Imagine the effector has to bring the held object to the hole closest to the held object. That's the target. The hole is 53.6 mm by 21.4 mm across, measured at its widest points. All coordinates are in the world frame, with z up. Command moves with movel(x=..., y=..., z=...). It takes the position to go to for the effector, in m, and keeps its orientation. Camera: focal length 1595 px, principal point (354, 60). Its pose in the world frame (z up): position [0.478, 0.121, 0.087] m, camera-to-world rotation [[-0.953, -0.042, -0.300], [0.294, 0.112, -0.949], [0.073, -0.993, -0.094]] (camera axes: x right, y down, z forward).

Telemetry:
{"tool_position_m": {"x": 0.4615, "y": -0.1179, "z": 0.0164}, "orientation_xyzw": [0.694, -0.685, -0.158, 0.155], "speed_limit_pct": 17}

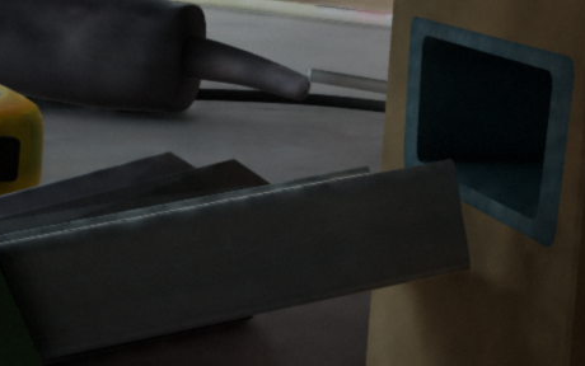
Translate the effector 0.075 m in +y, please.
movel(x=0.4615, y=-0.0429, z=0.0164)
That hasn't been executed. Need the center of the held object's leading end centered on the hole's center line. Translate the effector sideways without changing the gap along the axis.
movel(x=0.4615, y=-0.1076, z=0.0333)
